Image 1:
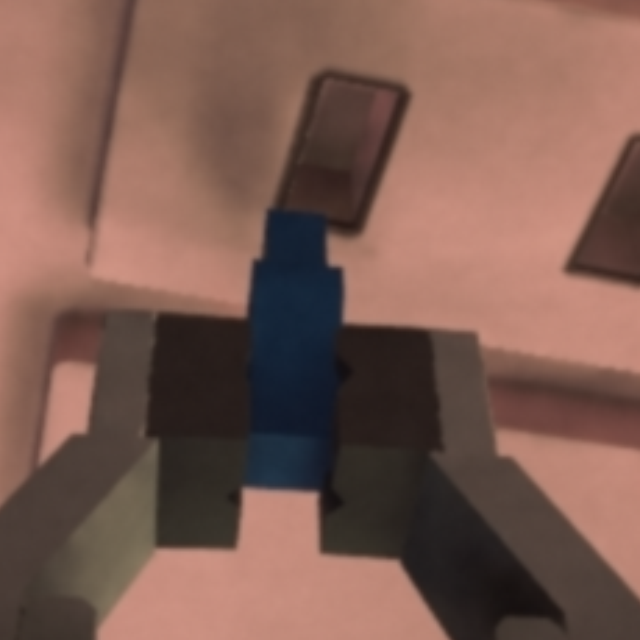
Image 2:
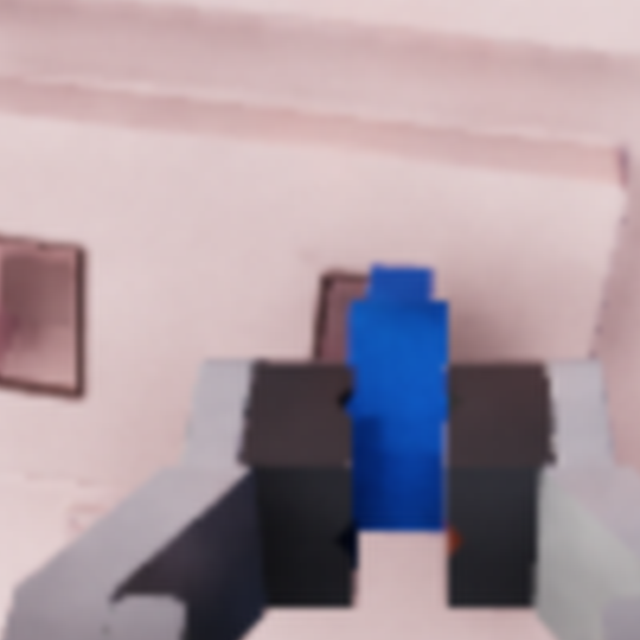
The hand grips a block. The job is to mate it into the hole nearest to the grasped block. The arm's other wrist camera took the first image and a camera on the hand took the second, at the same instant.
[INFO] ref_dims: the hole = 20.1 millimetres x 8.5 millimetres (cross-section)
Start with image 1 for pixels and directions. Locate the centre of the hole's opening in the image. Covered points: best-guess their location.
(340, 157)
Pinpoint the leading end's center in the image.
(288, 266)
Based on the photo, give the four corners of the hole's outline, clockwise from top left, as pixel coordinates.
(324, 78), (402, 93), (354, 229), (282, 217)
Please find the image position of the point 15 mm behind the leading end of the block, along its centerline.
(288, 374)
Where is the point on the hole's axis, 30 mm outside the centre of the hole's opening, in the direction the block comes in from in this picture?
(346, 357)
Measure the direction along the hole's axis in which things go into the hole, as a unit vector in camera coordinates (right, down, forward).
[0.00, -0.66, 0.75]
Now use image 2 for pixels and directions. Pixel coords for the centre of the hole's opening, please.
(359, 356)
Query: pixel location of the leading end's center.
(402, 338)
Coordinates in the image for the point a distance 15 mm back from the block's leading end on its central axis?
(399, 425)
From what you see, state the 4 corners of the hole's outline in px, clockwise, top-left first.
(329, 280), (409, 288), (388, 428), (313, 421)
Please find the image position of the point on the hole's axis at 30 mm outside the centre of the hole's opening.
(352, 551)
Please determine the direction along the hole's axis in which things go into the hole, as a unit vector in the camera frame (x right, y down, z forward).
[0.01, -0.48, 0.88]
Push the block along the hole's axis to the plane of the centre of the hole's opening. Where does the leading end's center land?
(402, 289)
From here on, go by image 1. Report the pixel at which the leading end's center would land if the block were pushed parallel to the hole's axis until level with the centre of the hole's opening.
(289, 216)
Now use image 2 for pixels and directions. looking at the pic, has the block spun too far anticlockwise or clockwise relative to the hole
anticlockwise
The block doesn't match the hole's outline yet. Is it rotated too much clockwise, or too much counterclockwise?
It's rotated too much counterclockwise.
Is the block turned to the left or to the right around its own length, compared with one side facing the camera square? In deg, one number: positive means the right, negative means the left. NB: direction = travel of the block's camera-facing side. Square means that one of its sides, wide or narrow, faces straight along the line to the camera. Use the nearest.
-2
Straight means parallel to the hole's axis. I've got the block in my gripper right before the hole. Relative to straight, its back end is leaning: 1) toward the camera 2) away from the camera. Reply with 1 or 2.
1
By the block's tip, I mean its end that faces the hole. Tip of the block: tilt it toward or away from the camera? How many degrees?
Toward, 5°
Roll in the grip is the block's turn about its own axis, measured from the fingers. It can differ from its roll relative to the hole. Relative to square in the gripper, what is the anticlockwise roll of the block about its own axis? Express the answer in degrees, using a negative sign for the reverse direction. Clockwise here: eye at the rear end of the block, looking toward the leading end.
0
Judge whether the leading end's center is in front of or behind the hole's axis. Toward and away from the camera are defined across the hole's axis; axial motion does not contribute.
In front
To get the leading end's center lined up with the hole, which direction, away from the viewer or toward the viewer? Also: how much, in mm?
Away, 9.4 mm
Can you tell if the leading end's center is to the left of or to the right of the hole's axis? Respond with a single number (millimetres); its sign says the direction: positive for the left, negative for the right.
-4.5
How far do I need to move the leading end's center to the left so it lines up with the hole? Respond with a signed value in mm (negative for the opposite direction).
4.5
